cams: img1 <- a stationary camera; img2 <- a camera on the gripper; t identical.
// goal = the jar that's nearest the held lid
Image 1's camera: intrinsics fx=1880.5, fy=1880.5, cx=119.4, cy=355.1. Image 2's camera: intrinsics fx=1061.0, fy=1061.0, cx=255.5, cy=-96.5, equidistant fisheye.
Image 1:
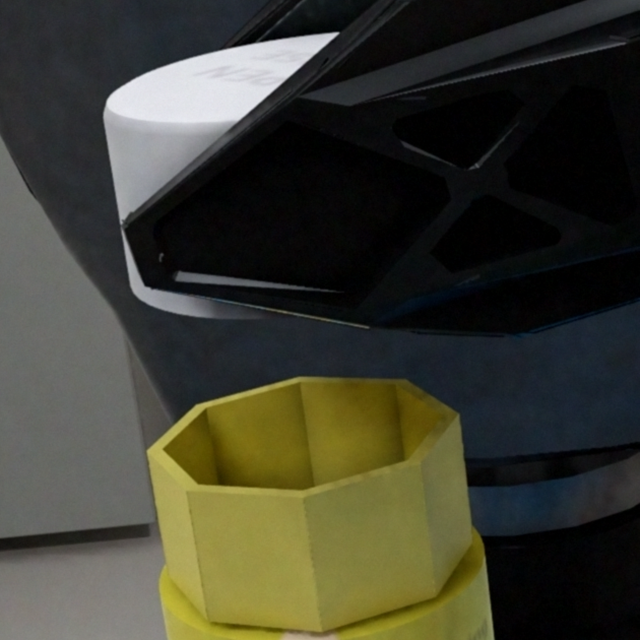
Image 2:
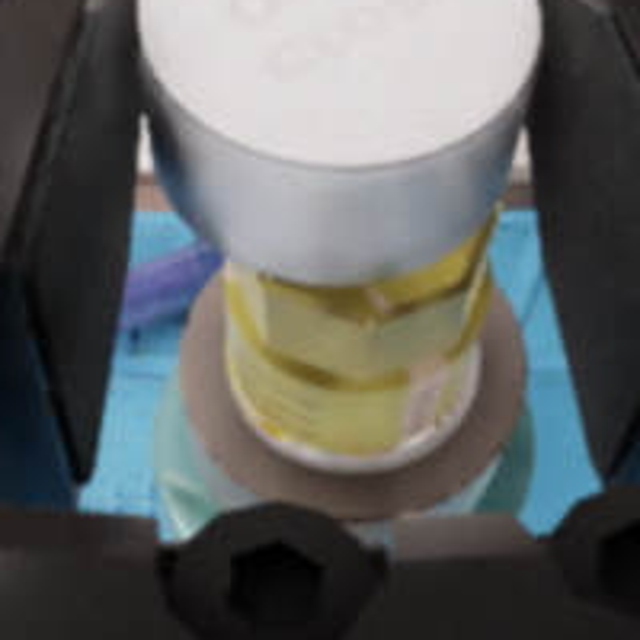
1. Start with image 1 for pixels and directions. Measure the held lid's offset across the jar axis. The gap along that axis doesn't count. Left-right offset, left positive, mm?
-4 mm

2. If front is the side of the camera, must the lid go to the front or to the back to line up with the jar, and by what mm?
To the back, 4 mm.

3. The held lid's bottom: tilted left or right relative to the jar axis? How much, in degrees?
0.1° left

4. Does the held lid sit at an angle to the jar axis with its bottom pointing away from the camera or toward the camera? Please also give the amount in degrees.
0.7° toward
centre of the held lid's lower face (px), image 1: (315, 255)
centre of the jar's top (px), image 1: (300, 432)
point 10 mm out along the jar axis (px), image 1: (287, 336)
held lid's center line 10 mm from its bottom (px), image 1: (302, 150)
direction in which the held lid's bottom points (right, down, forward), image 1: [0.15, 0.93, 0.32]
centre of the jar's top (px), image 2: (365, 206)
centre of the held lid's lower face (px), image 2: (332, 127)
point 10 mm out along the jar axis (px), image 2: (370, 153)
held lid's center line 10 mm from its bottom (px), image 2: (336, 57)
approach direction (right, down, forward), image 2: [0.02, 0.77, 0.64]
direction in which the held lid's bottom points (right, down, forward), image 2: [0.01, 0.77, 0.64]
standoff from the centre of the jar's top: 1.9 cm
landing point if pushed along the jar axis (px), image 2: (327, 234)
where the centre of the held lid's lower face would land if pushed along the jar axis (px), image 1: (340, 444)
